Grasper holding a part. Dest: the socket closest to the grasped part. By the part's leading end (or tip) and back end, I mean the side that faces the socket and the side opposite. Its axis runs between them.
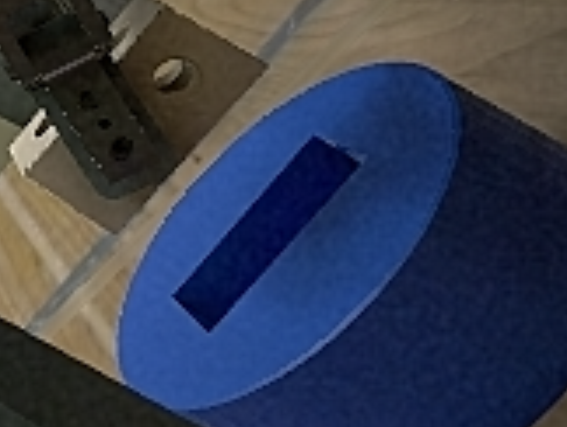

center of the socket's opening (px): [262, 231]
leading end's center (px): [176, 140]
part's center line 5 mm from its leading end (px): [160, 130]
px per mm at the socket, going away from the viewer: 1.7
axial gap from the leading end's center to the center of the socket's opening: 37.0 mm
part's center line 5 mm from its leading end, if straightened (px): [160, 130]
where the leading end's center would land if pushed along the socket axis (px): [299, 215]
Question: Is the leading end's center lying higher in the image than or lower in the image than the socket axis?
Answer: higher
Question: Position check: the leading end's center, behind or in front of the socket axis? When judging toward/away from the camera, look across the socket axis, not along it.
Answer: in front
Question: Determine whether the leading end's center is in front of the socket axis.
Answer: yes
